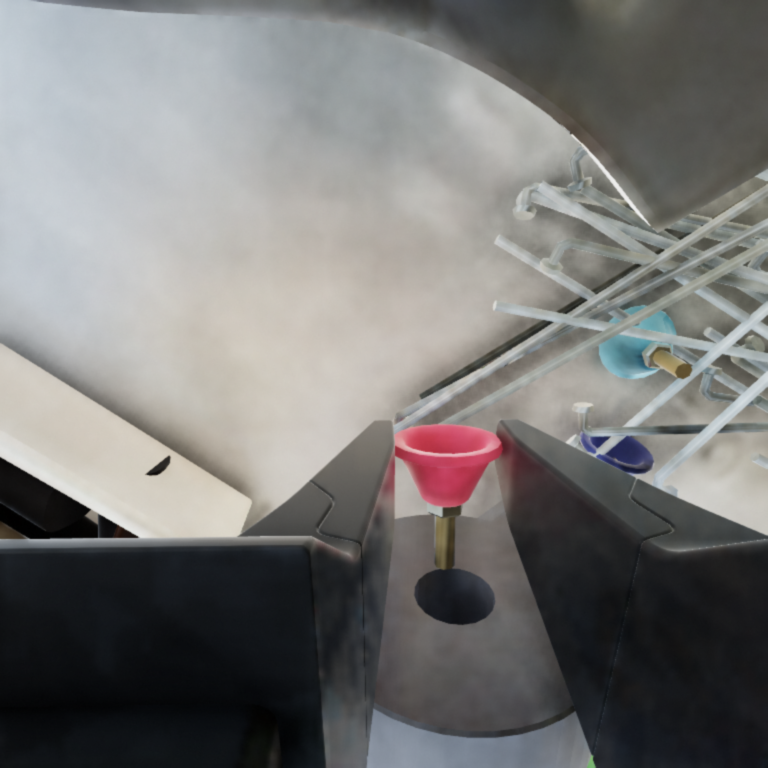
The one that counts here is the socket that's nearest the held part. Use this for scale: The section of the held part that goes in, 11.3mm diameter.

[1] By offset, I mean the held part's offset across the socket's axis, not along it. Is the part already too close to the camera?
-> No
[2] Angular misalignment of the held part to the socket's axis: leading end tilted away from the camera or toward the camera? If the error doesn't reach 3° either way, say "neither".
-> toward
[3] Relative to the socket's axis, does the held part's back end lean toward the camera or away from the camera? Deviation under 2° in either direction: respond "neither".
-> away
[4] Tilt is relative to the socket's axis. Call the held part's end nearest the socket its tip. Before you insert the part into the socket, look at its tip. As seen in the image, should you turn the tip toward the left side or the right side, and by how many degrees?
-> The left side, 3 degrees
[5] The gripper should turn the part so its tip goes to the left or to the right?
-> So the tip goes to the left.
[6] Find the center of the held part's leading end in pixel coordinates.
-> (444, 564)
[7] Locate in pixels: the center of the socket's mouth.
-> (454, 594)
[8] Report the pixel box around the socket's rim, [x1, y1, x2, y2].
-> [414, 568, 495, 624]
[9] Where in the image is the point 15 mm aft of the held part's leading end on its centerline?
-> (445, 499)
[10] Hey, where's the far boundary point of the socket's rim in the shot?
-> (455, 568)
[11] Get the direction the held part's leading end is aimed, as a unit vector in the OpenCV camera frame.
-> [0.01, 0.98, 0.20]
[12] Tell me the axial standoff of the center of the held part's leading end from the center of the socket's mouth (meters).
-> 0.0049
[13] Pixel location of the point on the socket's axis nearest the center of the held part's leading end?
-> (455, 575)
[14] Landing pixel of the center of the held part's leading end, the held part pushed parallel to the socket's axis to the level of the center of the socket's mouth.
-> (443, 583)
